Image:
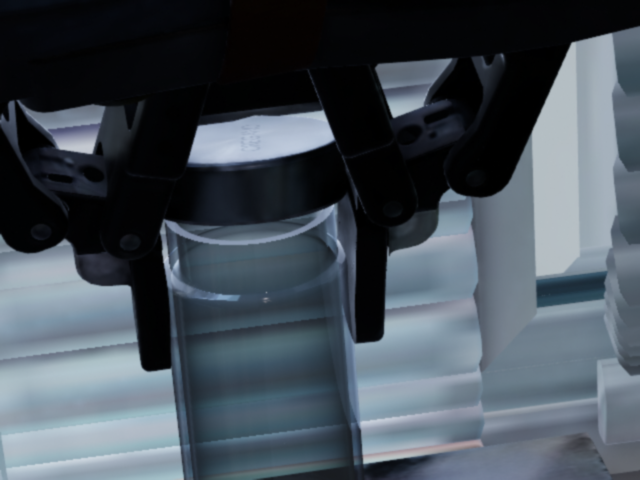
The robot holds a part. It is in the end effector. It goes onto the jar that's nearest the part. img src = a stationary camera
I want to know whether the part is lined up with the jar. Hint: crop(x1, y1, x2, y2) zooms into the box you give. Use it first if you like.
crop(100, 10, 400, 310)
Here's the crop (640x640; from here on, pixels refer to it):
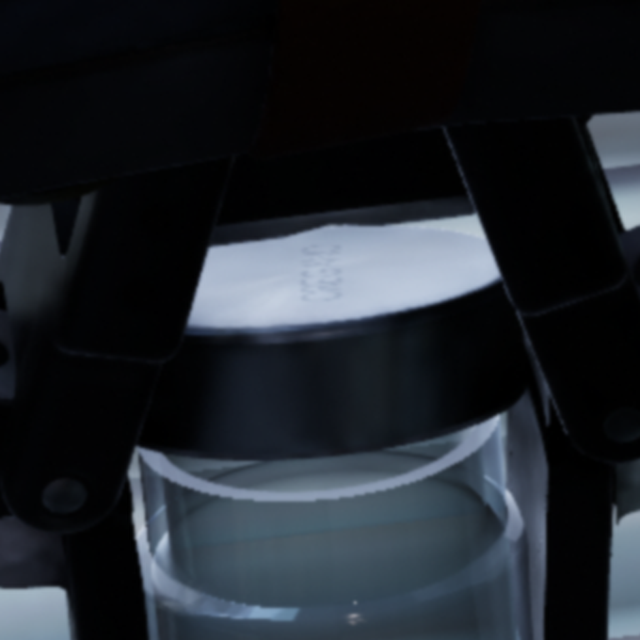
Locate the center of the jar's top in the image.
(318, 422)
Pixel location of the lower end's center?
(316, 400)
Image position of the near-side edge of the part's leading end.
(322, 458)
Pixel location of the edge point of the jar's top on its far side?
(311, 350)
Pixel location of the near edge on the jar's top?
(325, 500)
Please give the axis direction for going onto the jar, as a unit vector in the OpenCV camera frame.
[0.07, 0.90, 0.42]
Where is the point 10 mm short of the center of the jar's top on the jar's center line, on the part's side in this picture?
(310, 335)
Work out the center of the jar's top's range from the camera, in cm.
50.2 cm
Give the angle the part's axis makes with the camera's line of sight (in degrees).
75°
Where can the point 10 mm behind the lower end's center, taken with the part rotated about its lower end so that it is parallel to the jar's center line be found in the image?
(309, 312)
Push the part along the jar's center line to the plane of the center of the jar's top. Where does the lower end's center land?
(320, 435)
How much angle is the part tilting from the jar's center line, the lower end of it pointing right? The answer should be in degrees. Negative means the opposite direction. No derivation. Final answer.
0
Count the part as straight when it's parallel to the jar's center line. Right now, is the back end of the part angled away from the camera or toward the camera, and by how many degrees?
Away from the camera, 9 degrees
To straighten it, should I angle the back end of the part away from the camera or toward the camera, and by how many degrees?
Toward the camera, 9 degrees
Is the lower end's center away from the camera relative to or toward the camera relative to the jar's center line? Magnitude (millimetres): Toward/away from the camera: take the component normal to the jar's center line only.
Toward, 3 mm
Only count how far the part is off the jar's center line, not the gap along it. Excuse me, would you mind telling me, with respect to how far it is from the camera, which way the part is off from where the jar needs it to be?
Too near the camera
